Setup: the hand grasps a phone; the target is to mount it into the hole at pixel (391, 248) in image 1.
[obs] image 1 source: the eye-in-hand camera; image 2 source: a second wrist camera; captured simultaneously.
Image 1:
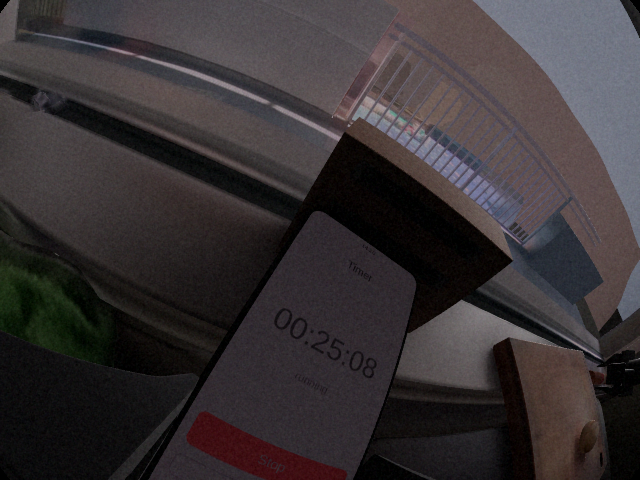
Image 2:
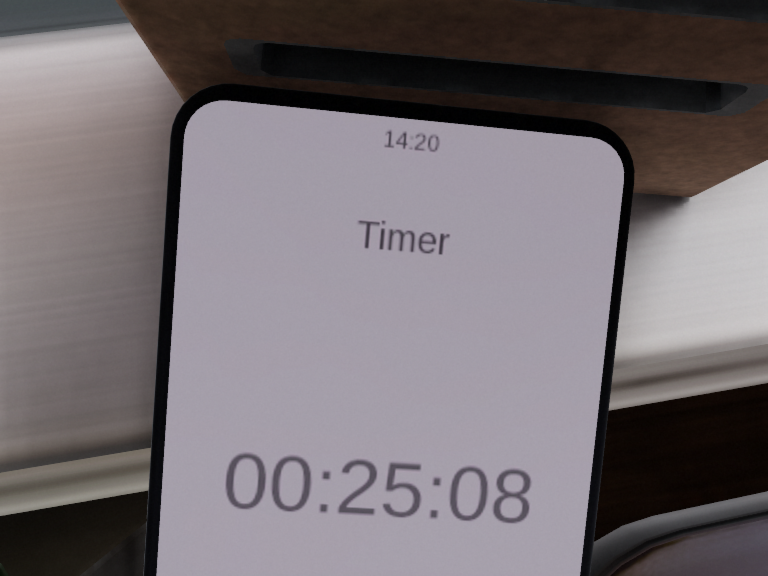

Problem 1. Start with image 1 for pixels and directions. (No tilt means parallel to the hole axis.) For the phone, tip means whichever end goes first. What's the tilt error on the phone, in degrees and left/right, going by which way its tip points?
5° right

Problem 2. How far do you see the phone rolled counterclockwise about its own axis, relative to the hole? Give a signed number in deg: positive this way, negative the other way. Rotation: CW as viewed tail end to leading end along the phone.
-3

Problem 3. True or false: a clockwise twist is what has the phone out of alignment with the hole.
True

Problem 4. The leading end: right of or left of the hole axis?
Left

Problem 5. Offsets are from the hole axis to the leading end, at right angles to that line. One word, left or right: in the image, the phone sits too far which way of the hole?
left

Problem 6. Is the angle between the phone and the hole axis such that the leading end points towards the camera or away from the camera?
Towards

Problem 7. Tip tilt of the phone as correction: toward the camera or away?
As correction, the tip should be tilted 10° away from the camera.

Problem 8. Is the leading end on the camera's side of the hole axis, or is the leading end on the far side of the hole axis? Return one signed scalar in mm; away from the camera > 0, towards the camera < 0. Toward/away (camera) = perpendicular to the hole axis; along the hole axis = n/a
-1.9

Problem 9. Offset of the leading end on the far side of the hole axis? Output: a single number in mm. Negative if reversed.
-1.9

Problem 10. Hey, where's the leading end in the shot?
(366, 244)

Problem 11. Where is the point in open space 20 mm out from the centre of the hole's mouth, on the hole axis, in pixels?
(386, 273)

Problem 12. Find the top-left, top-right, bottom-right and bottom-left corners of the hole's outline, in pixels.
(339, 204), (446, 277), (433, 286), (329, 218)

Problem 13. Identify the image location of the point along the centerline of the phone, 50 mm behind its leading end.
(333, 325)

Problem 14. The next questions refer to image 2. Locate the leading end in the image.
(411, 106)

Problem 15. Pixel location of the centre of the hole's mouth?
(497, 79)

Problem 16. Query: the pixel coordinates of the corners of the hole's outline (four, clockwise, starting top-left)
(250, 41), (754, 85), (714, 113), (262, 74)

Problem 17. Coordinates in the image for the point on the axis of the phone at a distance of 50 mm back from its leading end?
(384, 412)

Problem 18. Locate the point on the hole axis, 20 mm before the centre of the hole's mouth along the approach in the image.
(491, 205)

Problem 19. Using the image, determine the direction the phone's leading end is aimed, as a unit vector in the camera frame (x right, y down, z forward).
[0.09, -0.99, -0.07]

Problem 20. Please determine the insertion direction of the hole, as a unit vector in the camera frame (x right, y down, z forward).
[0.07, -0.99, 0.12]

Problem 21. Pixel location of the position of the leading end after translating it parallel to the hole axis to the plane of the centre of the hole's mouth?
(413, 83)

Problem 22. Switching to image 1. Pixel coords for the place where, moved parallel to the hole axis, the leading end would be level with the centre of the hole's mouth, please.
(368, 240)

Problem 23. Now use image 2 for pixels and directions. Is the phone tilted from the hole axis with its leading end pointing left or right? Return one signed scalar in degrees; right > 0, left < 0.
+2

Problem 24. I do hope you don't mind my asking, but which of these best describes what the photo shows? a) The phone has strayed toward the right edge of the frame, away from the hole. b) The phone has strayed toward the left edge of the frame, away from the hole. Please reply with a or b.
b

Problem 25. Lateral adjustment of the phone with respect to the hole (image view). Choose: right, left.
Right
